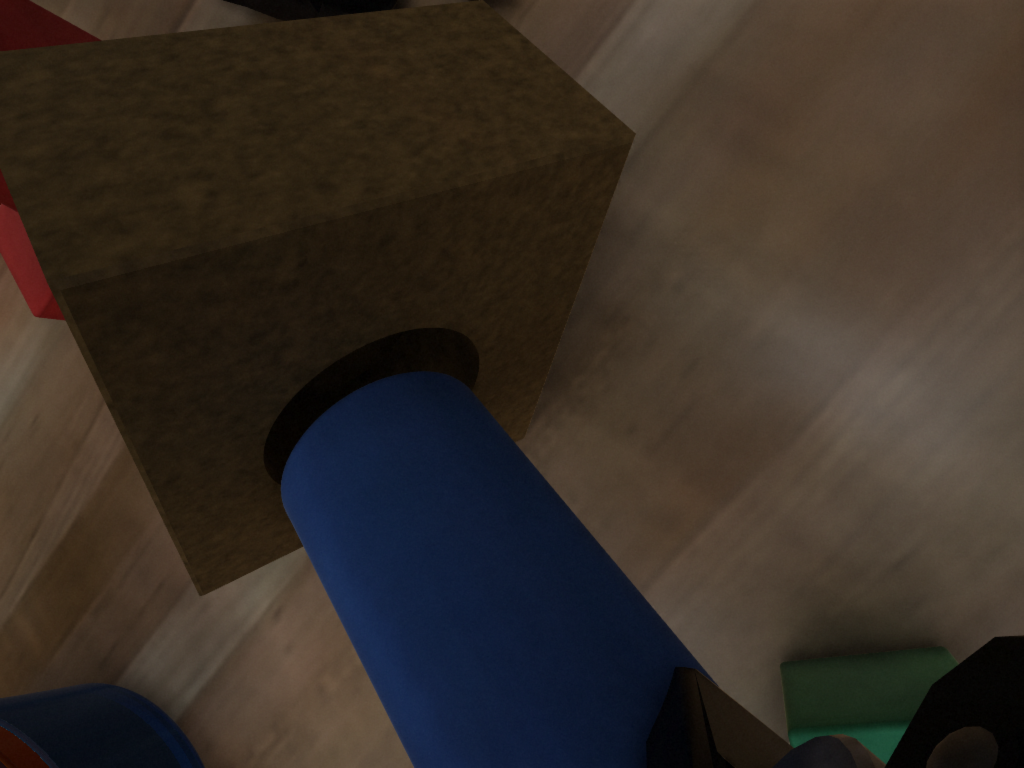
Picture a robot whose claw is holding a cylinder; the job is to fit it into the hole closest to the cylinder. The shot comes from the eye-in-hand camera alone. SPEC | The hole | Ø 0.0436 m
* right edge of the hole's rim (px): (478,353)
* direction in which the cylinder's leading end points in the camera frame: [-0.55, -0.61, 0.57]
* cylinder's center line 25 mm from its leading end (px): (454,559)
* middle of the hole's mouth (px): (379,414)
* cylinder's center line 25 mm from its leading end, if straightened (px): (457,568)
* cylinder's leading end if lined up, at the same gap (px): (398,444)
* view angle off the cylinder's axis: 53°
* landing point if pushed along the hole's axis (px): (365,423)
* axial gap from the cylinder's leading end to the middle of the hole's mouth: 7.2 mm
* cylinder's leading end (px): (384,453)

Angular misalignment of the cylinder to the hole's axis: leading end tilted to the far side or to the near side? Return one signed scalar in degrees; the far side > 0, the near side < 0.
10
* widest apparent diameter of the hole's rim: 243 px
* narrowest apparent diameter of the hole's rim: 118 px
